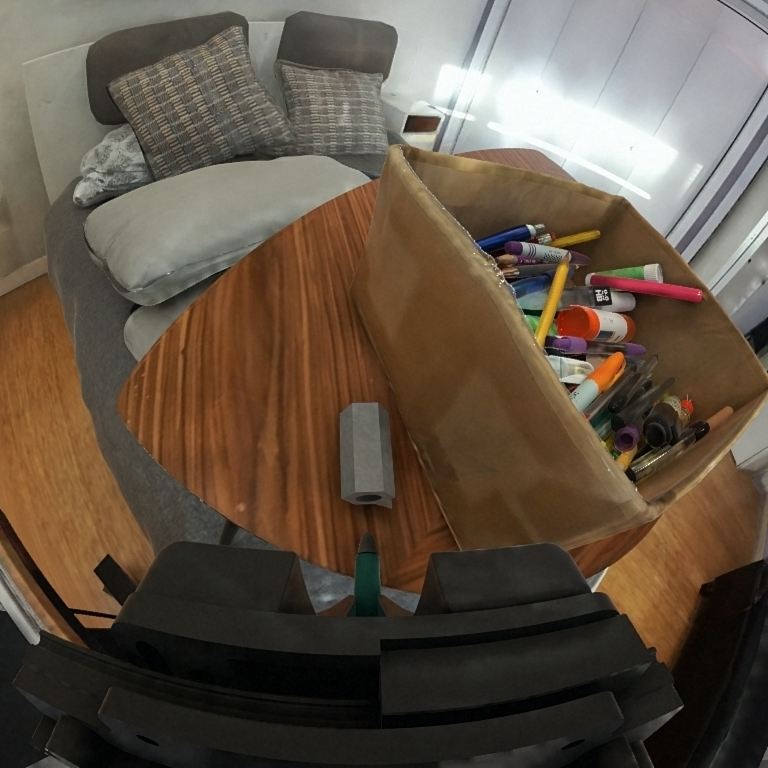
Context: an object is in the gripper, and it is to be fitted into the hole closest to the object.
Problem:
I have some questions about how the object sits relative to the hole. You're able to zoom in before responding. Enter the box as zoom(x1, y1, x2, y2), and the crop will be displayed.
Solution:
zoom(260, 480, 460, 680)
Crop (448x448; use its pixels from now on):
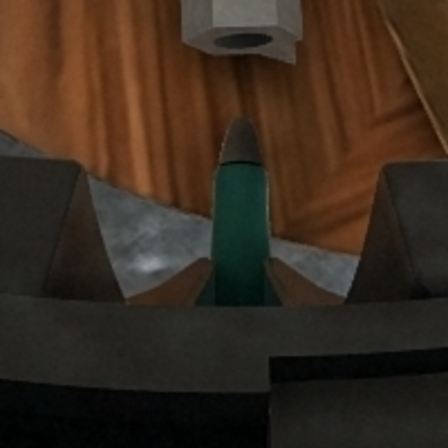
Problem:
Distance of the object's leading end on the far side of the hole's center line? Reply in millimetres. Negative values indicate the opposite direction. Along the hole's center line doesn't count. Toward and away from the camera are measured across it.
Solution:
+1.9
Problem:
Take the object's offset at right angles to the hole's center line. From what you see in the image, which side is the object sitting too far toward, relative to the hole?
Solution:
The left
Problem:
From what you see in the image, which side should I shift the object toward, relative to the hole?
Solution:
The right
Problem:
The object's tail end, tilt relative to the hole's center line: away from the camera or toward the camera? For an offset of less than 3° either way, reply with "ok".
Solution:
toward
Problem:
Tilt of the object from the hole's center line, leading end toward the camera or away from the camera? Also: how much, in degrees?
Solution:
away, 10°
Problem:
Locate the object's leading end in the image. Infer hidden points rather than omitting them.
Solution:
[241, 119]
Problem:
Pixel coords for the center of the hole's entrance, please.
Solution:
[243, 41]
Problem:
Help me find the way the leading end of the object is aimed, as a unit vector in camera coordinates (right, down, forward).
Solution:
[-0.01, -0.74, 0.68]
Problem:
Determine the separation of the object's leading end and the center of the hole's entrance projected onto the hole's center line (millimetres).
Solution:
15.4 mm
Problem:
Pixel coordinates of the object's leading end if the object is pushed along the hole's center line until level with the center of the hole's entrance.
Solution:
[237, 43]
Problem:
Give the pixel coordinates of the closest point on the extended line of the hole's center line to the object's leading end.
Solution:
[247, 116]
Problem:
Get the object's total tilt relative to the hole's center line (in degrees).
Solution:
11°
